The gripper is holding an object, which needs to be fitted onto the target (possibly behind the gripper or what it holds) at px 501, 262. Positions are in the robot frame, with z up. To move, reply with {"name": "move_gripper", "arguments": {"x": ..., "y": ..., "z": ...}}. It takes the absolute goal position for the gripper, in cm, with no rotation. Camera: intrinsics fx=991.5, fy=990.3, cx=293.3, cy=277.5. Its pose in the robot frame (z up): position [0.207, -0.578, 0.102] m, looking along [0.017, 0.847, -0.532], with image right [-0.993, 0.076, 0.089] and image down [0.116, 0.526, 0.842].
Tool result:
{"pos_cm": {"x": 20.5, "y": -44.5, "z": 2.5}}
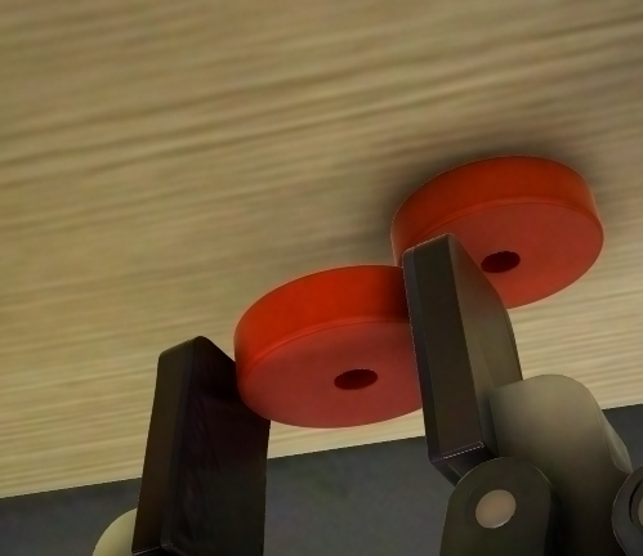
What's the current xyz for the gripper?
{"x": 20.5, "y": -44.5, "z": 2.5}
